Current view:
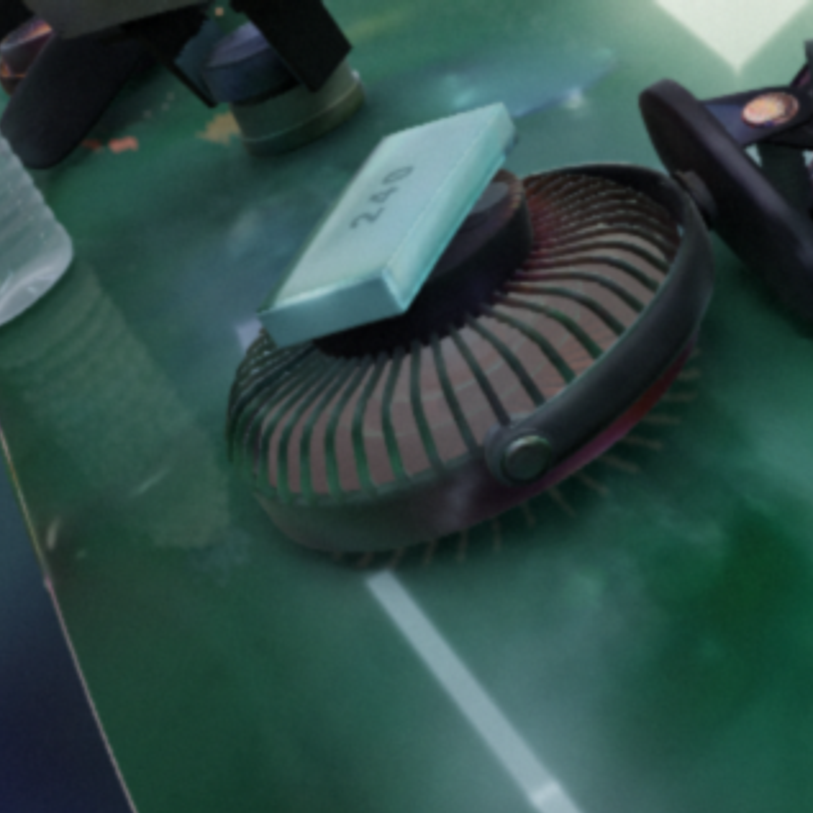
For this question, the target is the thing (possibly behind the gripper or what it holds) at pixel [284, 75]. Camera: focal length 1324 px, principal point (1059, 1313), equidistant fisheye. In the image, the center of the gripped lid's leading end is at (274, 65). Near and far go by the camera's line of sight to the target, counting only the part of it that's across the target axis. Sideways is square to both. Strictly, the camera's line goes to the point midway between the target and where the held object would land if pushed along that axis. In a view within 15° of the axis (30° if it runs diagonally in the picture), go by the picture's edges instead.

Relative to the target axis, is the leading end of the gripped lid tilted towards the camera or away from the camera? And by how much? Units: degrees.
Away, 2 deg
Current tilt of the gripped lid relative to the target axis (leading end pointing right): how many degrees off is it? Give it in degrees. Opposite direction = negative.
0
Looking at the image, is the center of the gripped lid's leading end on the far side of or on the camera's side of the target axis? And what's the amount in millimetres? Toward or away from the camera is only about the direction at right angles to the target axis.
Hard to tell from this view: probably between 11.0 mm to the camera's side and 9.0 mm to the far side. I'd look again from closer, or from another side.
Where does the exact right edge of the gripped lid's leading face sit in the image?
(336, 34)
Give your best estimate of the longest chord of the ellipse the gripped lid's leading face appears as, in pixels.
138 px
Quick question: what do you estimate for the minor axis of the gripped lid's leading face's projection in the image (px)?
36 px
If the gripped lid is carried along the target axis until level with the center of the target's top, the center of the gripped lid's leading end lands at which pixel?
(280, 78)
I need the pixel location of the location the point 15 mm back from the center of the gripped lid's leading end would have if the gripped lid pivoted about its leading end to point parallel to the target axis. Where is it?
(263, 41)
